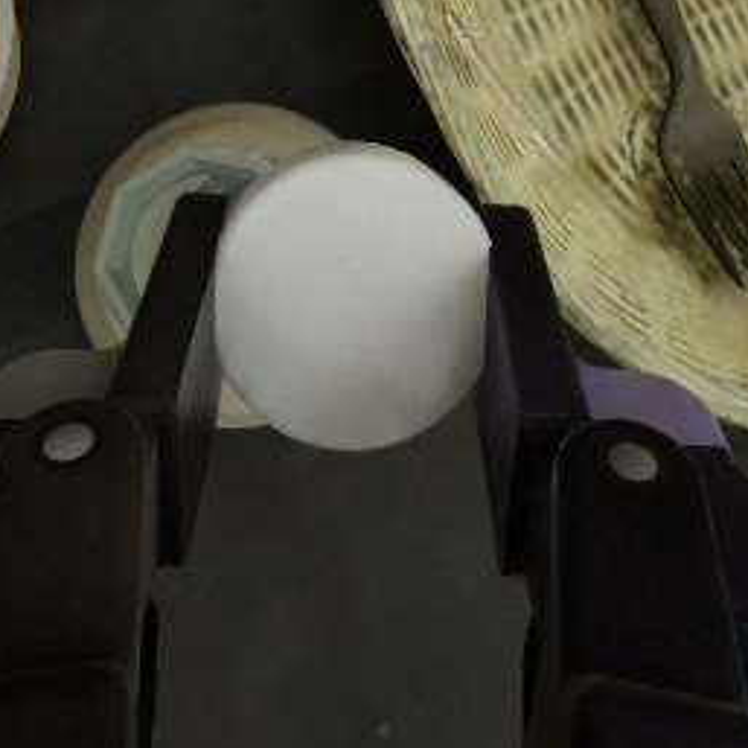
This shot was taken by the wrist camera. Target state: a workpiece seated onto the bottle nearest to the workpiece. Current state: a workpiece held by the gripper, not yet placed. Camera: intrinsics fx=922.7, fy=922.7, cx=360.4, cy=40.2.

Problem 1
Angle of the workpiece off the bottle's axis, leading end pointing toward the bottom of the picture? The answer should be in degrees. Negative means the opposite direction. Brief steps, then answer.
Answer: Leading end at (349, 274)
10 mm back along its center line: (354, 293)
If it were straight, that would be at (348, 273)
The difference has a component of 19.4 px toward the bottom of the picture
At about 8.85 px/mm, that's 19.4 / 8.85 = 2.2 mm
Its rear end leans asin(2.2 / 10) = 13° that way, so its leading end points toward the top of the picture
Answer: -13
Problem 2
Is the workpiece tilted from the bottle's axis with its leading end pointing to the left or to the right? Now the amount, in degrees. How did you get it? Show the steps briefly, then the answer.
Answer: Leading end at (349, 274)
10 mm back along its center line: (354, 293)
If it were straight, that would be at (348, 273)
The difference has a component of 5.4 px to the right
At about 8.56 px/mm, that's 5.4 / 8.56 = 0.6 mm
Its rear end leans asin(0.6 / 10) = 3° that way, so its leading end points to the left
Answer: 3° left
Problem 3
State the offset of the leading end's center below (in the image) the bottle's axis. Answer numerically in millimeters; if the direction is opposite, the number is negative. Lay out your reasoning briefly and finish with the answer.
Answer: Leading end at (349, 274), bottle at (198, 249)
Gap along the axis ≈ 6.9 mm
Pushed straight on, it lands at (349, 275)
Its miss has a component of 25.7 px toward the bottom of the picture
Scale that way ≈ 7.61 px/mm
Offset = 25.7 / 7.61 = 3.4 mm
Answer: 3.4
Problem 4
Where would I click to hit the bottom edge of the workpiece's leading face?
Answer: (346, 410)
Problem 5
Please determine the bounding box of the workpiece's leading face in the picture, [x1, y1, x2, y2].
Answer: [214, 141, 480, 410]
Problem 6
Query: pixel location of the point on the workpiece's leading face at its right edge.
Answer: (481, 273)
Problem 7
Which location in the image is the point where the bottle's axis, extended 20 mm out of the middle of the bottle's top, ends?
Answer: (170, 243)
